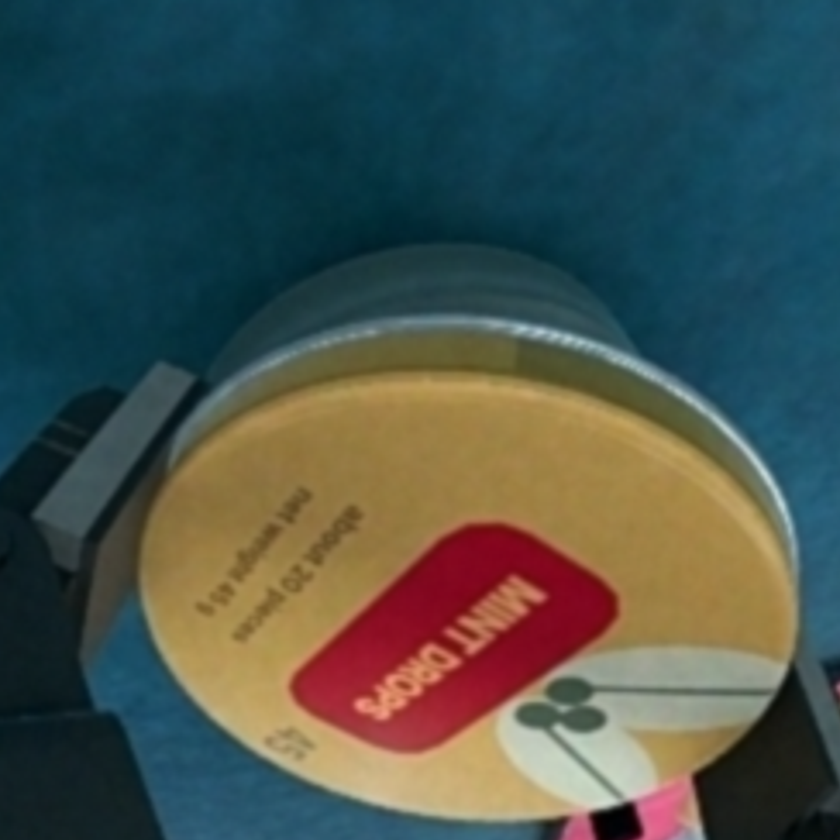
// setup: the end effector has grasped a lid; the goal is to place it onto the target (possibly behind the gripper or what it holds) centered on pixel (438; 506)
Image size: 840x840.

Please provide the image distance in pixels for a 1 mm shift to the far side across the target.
4.5
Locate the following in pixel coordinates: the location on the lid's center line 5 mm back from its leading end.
[462, 638]
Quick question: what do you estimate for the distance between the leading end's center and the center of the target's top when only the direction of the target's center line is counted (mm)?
26.8
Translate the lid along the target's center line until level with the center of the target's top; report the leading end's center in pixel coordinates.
[418, 454]
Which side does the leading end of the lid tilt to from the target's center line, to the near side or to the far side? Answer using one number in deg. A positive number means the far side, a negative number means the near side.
10
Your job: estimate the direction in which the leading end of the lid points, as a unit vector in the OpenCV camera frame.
[0.08, -0.62, 0.78]
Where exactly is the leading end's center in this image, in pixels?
[466, 606]
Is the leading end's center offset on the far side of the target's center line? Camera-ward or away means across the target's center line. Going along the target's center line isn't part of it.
No
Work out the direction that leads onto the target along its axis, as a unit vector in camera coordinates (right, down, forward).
[-0.26, -0.68, 0.69]
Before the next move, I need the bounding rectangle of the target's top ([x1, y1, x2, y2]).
[184, 292, 667, 652]
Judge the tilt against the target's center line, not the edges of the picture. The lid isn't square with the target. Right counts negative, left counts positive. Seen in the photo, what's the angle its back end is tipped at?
18°
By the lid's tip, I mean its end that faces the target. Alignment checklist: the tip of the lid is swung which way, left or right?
right
